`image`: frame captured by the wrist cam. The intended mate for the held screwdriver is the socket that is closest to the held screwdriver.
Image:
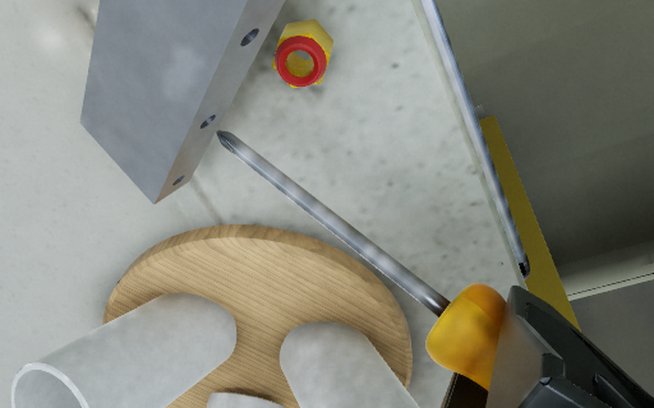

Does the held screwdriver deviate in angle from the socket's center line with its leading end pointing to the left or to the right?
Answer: left
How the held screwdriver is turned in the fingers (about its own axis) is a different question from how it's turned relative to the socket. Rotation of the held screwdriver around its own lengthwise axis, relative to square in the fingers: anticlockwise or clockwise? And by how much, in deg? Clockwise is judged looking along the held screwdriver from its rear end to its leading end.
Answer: Unclear from this view: somewhere between 8° anticlockwise and 45° anticlockwise. A closer look or another angle would help.
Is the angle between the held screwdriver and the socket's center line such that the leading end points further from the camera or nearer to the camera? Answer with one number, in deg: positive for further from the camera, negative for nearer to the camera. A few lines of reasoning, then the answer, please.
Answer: If it were straight, the held screwdriver would be seen about 76° from end-on
It's seen about 54° from end-on
Its rear end leans 76 - 54 = 22° nearer to the camera, so its leading end points further from the camera
Final answer: 22
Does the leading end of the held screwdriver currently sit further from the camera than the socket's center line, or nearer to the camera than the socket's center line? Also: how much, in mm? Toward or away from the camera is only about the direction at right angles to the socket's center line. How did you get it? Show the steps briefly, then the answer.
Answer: Leading end at (217, 131), socket at (207, 121)
Gap along the axis ≈ 2.7 mm
Pushed straight in, it lands at (212, 126)
Its miss has a component of 5.9 px further from the camera
Scale that way ≈ 0.76 px/mm
Offset = 5.9 / 0.76 = 7.8 mm
Final answer: further, 7.8 mm
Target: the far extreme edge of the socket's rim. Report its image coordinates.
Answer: (209, 123)
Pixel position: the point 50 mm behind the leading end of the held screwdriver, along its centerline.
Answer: (316, 210)
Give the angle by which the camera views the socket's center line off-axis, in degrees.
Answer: 74°
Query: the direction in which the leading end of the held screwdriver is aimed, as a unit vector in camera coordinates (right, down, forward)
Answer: [-0.73, -0.56, 0.39]
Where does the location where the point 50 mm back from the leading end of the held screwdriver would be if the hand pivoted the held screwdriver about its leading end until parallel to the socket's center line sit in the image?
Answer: (310, 233)
